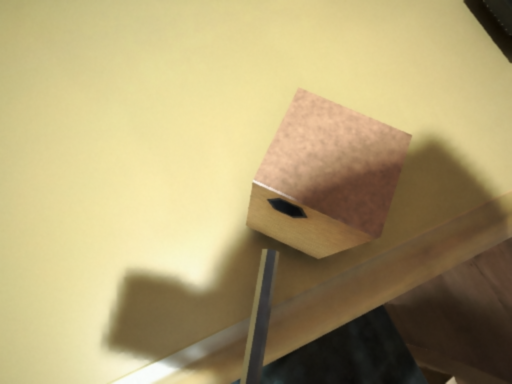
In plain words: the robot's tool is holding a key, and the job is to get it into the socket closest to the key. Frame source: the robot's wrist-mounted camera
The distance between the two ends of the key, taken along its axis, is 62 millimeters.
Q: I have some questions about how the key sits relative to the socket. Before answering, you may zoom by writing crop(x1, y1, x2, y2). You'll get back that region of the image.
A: crop(100, 104, 380, 384)
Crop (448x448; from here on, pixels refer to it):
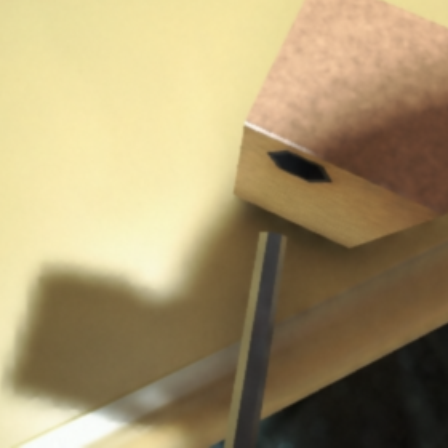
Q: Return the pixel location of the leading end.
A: (273,234)
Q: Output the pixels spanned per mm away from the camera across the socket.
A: 1.7
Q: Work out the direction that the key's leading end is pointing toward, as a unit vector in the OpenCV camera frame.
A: [0.18, -0.92, 0.34]
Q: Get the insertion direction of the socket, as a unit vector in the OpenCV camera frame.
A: [0.41, -0.86, 0.31]
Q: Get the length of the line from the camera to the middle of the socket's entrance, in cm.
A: 8.4 cm
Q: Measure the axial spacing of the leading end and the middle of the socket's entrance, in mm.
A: 13
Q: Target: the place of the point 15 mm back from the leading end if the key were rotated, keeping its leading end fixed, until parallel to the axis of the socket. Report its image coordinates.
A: (233,327)
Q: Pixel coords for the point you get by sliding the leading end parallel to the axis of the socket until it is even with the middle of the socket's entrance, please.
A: (305,161)
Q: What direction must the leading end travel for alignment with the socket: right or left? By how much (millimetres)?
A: 1 mm left
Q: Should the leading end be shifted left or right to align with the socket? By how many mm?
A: 1 mm left
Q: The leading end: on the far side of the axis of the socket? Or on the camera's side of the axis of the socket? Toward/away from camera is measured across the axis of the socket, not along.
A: Camera's side
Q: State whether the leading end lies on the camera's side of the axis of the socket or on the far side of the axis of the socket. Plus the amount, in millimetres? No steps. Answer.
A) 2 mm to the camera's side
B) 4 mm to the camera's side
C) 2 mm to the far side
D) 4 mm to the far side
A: B
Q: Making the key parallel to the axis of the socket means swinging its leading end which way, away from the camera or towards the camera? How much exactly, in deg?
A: 1° towards
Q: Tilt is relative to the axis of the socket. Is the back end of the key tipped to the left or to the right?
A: right
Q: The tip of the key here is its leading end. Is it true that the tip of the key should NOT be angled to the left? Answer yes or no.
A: yes
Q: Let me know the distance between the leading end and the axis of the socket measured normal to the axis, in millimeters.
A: 4
